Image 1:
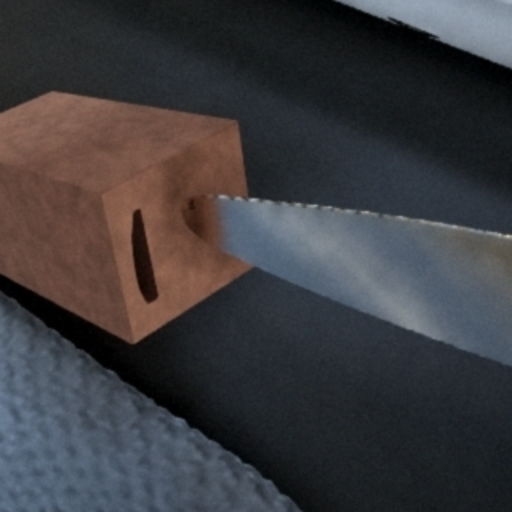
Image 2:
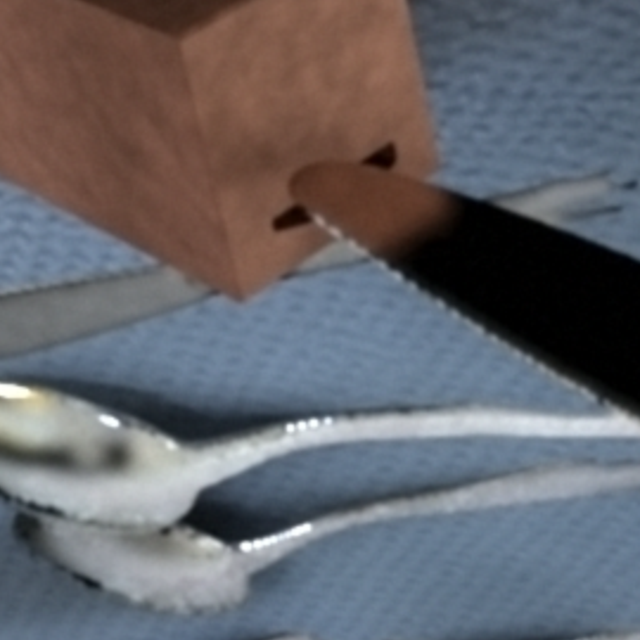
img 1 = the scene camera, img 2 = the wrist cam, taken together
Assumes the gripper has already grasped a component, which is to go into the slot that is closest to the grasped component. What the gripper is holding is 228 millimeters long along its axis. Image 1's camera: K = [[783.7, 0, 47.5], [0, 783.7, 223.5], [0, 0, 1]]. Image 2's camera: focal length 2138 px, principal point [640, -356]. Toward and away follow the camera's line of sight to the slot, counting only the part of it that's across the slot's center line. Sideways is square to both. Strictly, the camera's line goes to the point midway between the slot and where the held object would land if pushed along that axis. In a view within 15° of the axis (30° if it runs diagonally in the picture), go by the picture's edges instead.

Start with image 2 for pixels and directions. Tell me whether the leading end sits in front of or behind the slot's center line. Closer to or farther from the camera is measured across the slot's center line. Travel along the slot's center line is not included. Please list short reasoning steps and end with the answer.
Image 2: leading end at [299, 171], slot at [337, 193]
Image 1: leading end at [182, 212], slot at [141, 258]
Let g be the gap along the axis, d the offset away from image 2's camera, and s the offset downward in image 2
s ≈ -0.5 mm
In image 2 it looks -4.8 mm out along the axis: 0.69 g + 0.72 d = -4.8
In image 1 it looks -10.1 mm across the axis (down is positive): 1.0 d - 0.09 s = -10.1
Solving: g = 3.6 mm, d = -10.1 mm
Answer: in front
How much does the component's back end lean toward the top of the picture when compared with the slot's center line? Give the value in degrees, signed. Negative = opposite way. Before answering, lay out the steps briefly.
Leading end at [299, 171]
30 mm back along its center line: [481, 259]
If it were straight, that would be at [483, 253]
The difference has a component of 6.7 px toward the bottom of the picture
At about 10.29 px/mm, that's 6.7 / 10.29 = 0.7 mm
Its back end leans asin(0.7 / 30) = 1° that way, so its leading end points toward the top of the picture
Answer: -1
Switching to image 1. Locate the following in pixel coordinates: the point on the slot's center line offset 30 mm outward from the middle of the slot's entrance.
[277, 312]
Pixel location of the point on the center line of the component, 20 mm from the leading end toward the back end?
[272, 239]
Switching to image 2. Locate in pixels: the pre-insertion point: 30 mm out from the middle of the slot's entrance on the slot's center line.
[517, 273]
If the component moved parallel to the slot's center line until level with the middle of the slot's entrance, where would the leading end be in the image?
[279, 162]
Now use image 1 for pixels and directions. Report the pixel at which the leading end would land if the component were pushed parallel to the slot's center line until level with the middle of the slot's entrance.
[168, 207]
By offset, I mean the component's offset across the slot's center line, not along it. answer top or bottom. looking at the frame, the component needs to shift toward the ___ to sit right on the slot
bottom
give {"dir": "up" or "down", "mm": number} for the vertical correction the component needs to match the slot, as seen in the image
{"dir": "down", "mm": 10.0}
